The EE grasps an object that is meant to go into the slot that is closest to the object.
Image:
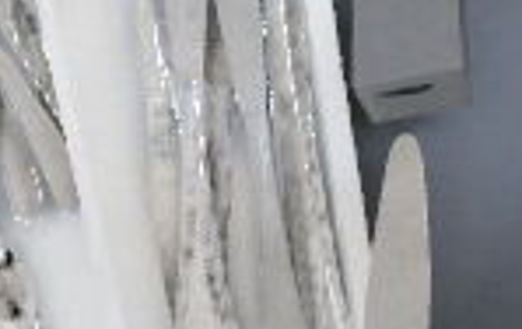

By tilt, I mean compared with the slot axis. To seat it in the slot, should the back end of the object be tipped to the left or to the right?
right

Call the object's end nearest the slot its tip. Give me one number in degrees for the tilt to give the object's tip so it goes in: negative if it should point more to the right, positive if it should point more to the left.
+3°

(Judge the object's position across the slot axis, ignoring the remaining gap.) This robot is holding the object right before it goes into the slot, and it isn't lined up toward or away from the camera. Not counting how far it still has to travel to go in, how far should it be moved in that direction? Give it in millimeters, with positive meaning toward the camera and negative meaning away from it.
-5.6 mm

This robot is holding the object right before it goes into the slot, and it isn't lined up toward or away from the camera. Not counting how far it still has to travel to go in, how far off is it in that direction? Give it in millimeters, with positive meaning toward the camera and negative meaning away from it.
+5.6 mm
